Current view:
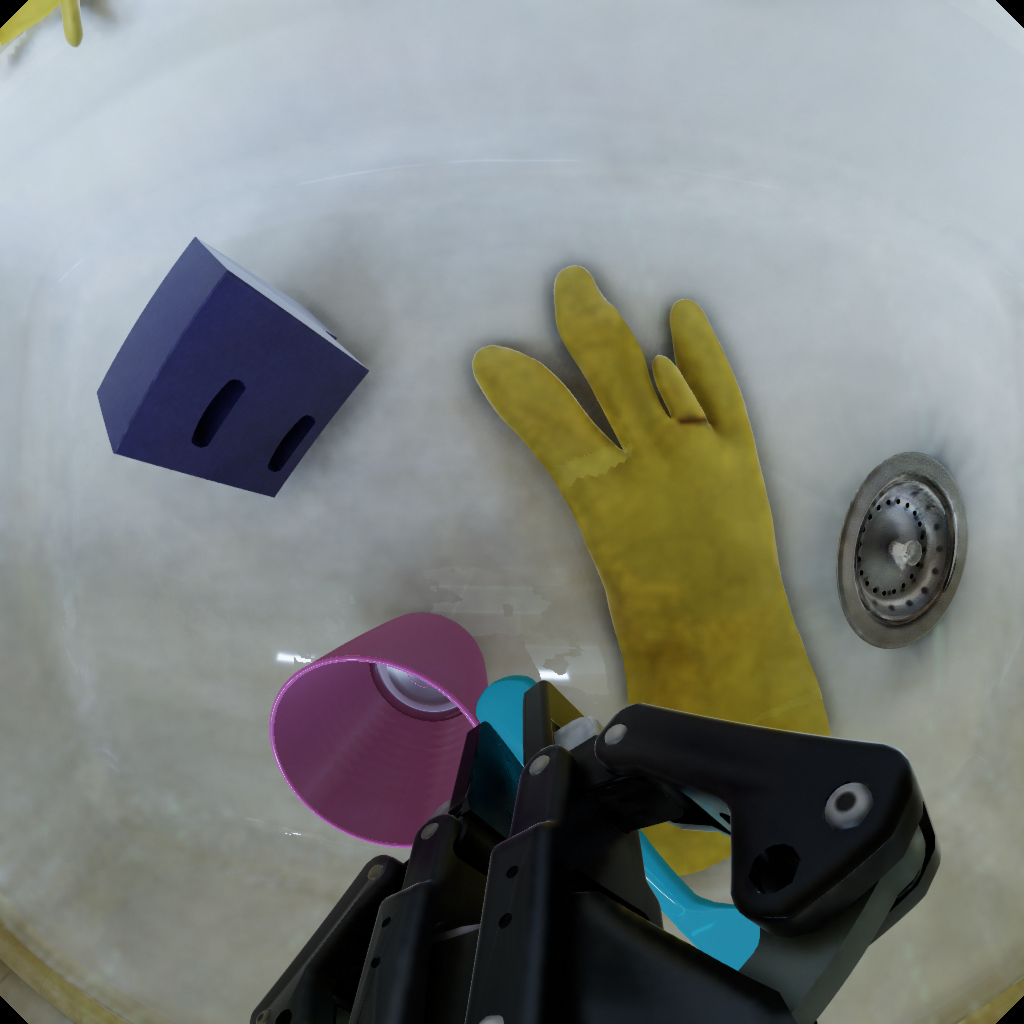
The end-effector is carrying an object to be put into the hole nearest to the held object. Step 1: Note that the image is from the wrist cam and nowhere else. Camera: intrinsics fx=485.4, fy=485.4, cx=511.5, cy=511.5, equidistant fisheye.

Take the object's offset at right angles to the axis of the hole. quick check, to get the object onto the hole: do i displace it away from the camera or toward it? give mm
toward the camera, 6.2 mm

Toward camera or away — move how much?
6.2 mm toward the camera.

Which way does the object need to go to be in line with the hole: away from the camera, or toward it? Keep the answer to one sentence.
It needs to go toward the camera.

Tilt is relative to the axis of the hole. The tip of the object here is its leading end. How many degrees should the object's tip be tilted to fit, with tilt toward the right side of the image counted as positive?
-7°

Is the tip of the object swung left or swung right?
It's swung right.

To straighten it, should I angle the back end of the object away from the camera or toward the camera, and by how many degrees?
Toward the camera, 6 degrees
